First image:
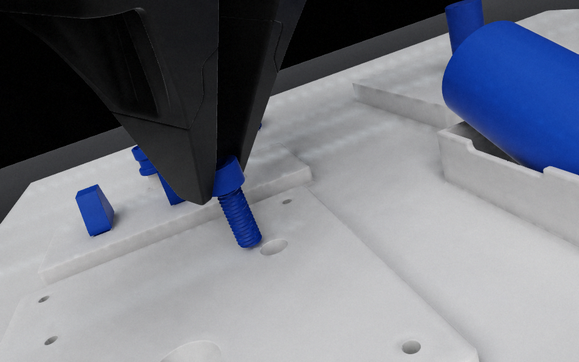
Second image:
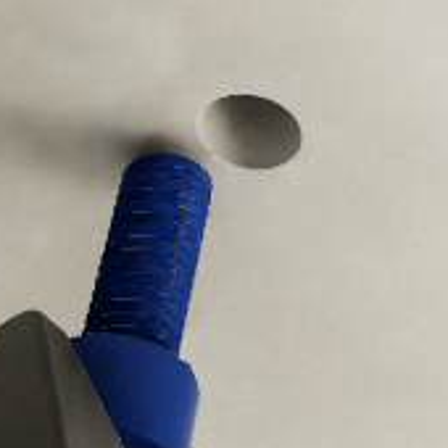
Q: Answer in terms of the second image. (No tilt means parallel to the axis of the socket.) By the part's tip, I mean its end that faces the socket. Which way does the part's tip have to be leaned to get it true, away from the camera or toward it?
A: Away
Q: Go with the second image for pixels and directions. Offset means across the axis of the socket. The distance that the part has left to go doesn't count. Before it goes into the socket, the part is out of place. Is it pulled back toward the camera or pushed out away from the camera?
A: Pushed out
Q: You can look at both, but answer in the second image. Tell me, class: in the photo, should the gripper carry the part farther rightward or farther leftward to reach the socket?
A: It should carry it farther rightward.
